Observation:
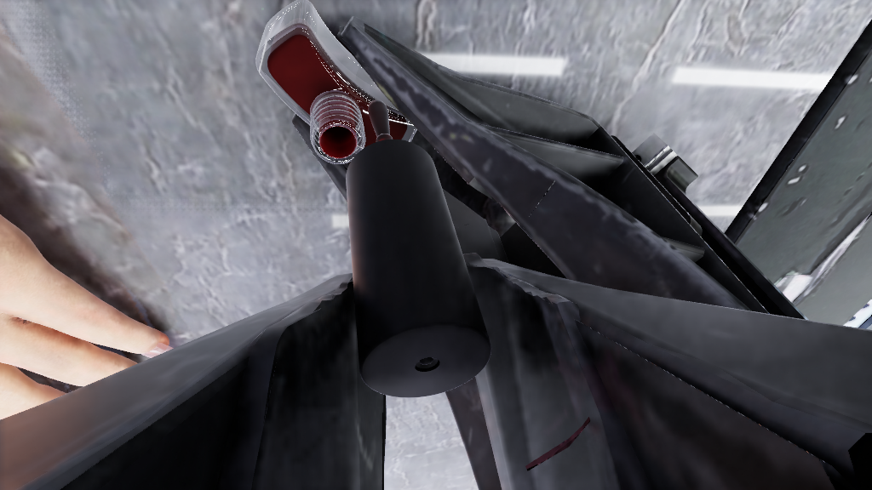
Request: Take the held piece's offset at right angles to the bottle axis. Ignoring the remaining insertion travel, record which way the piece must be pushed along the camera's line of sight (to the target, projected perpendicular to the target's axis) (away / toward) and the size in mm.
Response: Away, 8.1 mm

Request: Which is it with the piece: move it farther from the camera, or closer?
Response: Move it farther from the camera, 8.1 mm.

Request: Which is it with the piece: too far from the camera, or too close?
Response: Too close to the camera, 8.1 mm.

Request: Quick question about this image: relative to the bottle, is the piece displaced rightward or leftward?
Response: It's displaced rightward.

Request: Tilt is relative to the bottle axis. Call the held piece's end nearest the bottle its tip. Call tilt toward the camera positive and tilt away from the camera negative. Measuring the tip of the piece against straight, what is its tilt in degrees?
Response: +3°
